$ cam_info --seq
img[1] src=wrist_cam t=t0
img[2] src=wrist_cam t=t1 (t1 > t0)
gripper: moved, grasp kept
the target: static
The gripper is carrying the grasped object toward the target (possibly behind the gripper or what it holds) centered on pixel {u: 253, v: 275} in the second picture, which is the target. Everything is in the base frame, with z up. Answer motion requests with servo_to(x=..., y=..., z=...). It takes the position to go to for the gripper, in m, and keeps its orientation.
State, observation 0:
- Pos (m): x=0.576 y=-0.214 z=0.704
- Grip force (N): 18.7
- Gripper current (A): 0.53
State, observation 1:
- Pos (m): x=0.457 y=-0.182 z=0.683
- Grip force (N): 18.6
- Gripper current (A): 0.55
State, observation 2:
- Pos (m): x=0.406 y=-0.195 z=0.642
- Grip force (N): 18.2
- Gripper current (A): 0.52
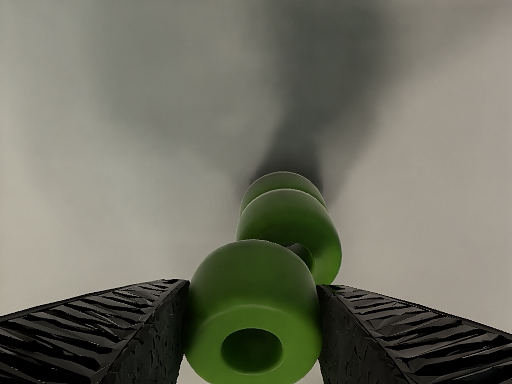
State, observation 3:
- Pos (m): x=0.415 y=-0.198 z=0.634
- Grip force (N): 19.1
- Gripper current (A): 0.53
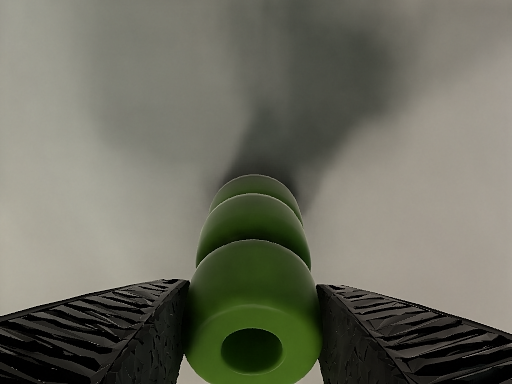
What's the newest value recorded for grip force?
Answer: 19.1 N

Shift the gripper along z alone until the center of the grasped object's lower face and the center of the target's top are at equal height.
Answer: servo_to(x=0.415, y=-0.198, z=0.631)

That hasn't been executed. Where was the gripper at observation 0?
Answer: x=0.576 y=-0.214 z=0.704
